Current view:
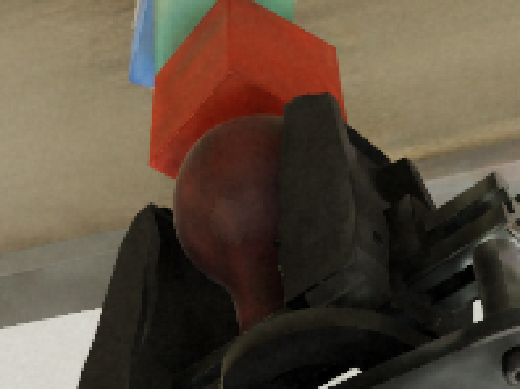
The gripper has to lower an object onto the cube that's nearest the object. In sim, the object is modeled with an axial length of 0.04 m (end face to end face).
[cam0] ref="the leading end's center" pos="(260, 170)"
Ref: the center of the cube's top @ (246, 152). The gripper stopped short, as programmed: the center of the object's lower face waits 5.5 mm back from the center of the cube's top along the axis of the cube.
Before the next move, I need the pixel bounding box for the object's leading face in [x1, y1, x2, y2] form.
[183, 111, 336, 224]
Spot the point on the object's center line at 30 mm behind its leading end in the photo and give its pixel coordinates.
(264, 292)
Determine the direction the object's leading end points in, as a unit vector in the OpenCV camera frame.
[-0.05, -0.70, 0.71]
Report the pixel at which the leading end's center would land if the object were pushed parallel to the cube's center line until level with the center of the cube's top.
(259, 151)
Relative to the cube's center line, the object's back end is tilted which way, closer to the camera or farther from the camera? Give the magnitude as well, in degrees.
Farther, 0.4°
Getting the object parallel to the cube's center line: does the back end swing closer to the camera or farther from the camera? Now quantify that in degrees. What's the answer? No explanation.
Closer, 0.4°
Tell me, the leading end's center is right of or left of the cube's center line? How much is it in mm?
Right, 2.5 mm
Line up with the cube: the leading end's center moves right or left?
Left
